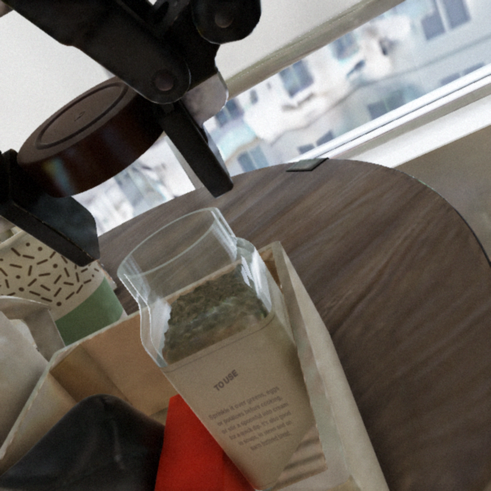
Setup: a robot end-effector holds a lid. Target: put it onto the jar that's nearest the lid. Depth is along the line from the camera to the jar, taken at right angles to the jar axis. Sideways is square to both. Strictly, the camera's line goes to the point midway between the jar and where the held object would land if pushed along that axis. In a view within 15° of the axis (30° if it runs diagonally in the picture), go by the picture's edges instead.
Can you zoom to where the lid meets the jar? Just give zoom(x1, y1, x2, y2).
zoom(0, 100, 260, 360)
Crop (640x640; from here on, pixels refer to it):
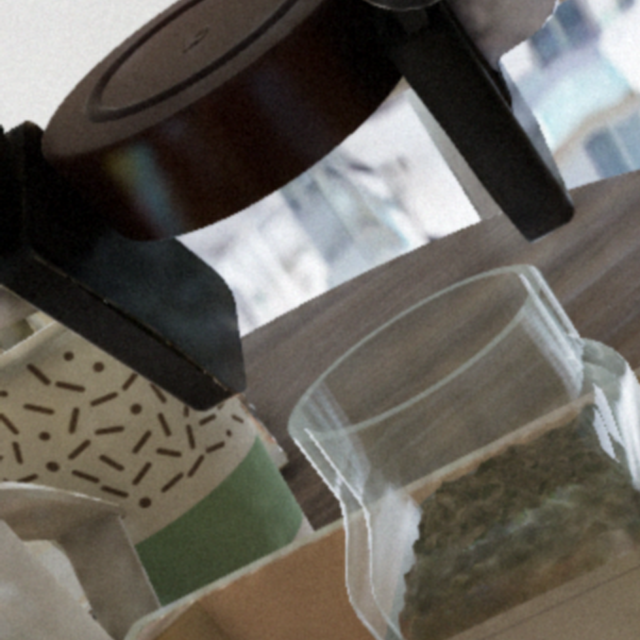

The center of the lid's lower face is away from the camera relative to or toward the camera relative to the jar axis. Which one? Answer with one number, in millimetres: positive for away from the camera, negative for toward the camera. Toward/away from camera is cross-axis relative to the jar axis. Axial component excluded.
5.1

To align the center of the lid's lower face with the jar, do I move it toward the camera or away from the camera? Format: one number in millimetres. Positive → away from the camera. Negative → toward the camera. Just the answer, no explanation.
-5.1

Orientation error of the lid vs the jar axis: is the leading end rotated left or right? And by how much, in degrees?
Right, 4 degrees

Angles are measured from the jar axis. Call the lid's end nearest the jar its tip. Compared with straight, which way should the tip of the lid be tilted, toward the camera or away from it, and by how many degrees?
Toward the camera, 16°

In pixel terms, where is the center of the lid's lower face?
[264, 119]

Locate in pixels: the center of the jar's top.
[414, 347]

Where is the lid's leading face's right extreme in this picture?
[410, 17]

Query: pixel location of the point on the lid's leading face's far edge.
[232, 77]

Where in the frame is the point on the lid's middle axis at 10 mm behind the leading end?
[212, 51]

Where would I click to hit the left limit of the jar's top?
[286, 430]

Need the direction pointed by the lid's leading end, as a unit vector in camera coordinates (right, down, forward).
[0.42, 0.67, 0.61]

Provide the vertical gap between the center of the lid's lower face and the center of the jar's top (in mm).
33.4 mm

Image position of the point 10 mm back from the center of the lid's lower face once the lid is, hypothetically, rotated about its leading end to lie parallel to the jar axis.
[215, 46]

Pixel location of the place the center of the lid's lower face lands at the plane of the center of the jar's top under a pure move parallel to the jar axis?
[410, 337]

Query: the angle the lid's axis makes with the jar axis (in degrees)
16 degrees
